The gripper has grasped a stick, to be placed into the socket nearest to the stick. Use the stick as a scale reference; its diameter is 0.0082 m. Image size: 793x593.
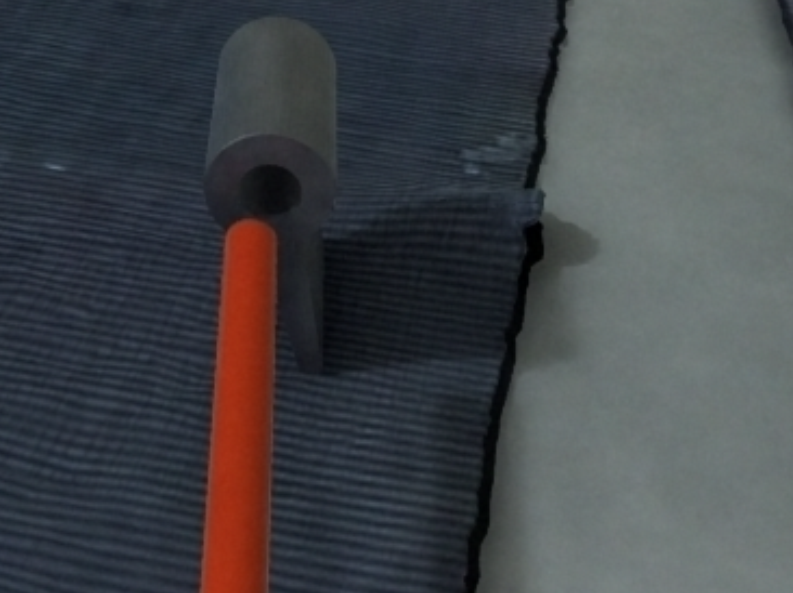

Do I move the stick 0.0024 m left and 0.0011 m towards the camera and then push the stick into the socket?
No. That move goes the wrong way. Tilt the stick's back end 4° towards the camera, pivoting on its leading end. Shift the stick 0.0024 m right and 0.0011 m towards the camera. Then push it straight in.
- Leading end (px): x=251, y=239
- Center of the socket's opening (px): x=269, y=192
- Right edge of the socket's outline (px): x=302, y=195
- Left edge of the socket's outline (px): x=237, y=190
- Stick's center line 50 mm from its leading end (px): x=239, y=486
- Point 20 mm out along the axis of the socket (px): x=265, y=266
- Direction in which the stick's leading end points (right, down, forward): [-0.01, -0.75, 0.66]
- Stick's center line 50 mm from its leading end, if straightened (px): x=233, y=466
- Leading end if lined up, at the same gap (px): x=267, y=234
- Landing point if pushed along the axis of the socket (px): x=254, y=197
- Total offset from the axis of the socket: 0.0026 m
